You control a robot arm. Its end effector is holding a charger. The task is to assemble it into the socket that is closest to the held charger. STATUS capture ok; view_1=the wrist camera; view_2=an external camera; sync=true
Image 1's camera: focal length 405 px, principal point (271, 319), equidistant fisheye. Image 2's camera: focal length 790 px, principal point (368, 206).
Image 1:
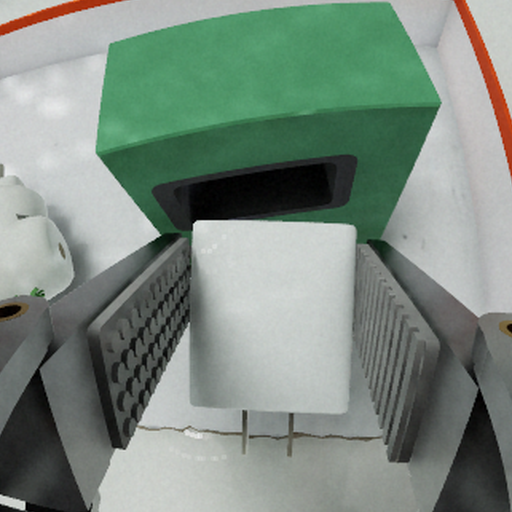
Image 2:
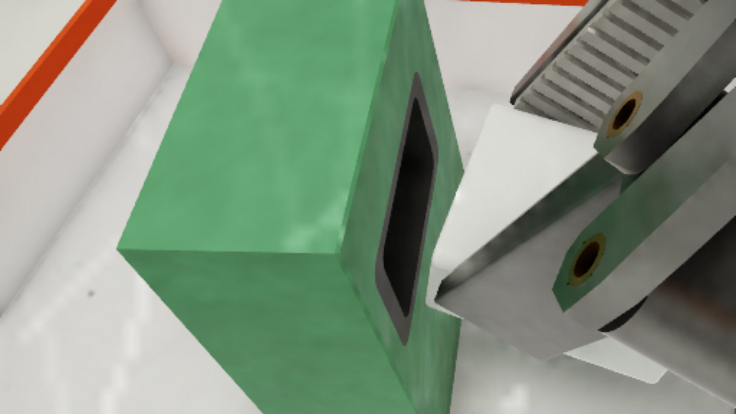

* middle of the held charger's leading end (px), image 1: (275, 227)
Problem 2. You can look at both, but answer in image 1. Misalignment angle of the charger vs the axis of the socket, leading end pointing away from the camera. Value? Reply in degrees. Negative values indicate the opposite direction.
-15
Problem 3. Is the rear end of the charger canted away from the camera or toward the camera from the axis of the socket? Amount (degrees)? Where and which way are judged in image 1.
away, 15°
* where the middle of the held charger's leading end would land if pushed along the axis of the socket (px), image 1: (271, 199)
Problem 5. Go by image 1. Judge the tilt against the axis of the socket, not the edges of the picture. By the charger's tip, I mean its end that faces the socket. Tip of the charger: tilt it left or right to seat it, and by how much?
Left by 11°
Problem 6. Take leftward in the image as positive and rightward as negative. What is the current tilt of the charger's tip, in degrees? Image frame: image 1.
-11°
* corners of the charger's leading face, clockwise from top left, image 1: (190, 219), (358, 223), (346, 237), (208, 232)
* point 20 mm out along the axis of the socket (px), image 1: (267, 263)
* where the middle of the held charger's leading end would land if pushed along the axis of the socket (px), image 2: (417, 202)
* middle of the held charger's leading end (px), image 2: (458, 202)
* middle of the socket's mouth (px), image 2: (411, 205)
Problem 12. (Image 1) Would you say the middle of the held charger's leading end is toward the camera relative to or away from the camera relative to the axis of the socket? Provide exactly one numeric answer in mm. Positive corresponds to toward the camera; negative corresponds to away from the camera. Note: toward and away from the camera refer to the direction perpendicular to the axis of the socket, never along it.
-3.7
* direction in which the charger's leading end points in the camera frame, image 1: [0.04, -1.00, -0.06]
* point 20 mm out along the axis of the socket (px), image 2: (509, 205)
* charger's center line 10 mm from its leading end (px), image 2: (504, 217)
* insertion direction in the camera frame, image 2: [-0.95, 0.00, 0.30]
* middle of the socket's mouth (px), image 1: (258, 195)
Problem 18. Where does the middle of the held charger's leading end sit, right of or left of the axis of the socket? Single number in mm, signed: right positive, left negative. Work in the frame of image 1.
+3.4
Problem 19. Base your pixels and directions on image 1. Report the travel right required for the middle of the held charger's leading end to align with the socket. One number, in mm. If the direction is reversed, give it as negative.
-3.4
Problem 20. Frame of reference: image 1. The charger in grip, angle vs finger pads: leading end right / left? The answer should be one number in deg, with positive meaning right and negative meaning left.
0
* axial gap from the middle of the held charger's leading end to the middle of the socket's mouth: 8.7 mm
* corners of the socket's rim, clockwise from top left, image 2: (415, 91), (434, 161), (407, 323), (381, 261)
